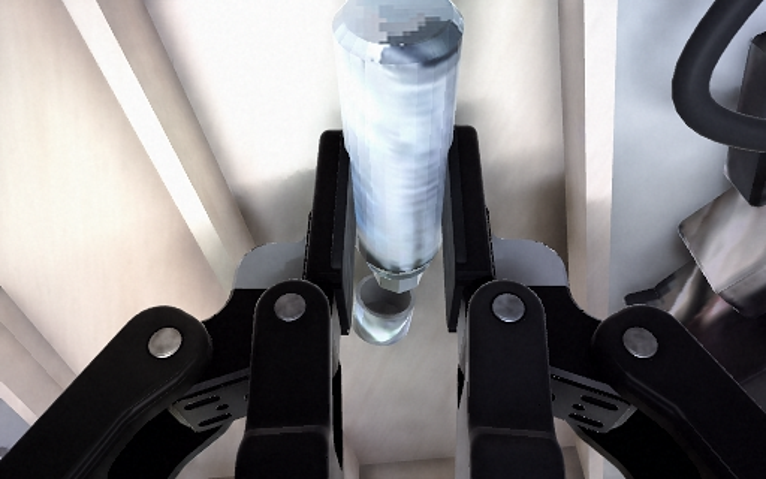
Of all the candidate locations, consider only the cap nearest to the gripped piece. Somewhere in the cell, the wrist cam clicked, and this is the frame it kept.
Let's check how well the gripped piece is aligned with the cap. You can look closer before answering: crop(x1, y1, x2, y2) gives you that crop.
crop(280, 90, 540, 350)
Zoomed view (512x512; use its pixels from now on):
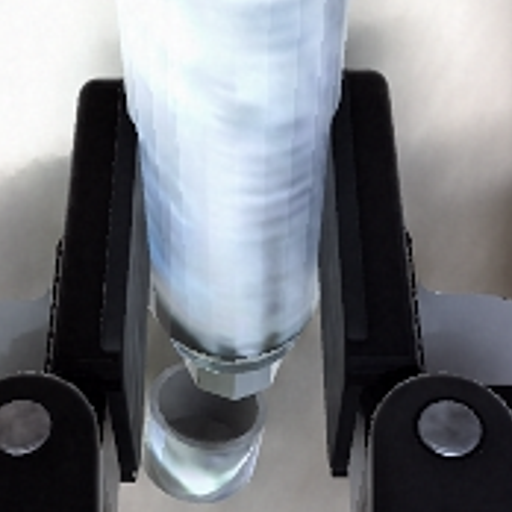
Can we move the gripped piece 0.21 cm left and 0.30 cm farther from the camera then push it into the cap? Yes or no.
No. Tilt the gripped piece's tail end 6.7° right and 12.5° farther from the camera, pivoting on its leading end. Then make that move, and guide it straight in.
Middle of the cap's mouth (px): [208, 403]
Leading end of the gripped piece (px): [233, 357]
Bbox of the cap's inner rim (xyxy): [158, 366, 258, 443]
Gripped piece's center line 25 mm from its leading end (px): [232, 243]
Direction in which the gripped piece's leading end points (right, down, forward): [0.02, 0.59, 0.81]
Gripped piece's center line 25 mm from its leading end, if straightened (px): [263, 215]
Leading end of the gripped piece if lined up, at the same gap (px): [221, 339]
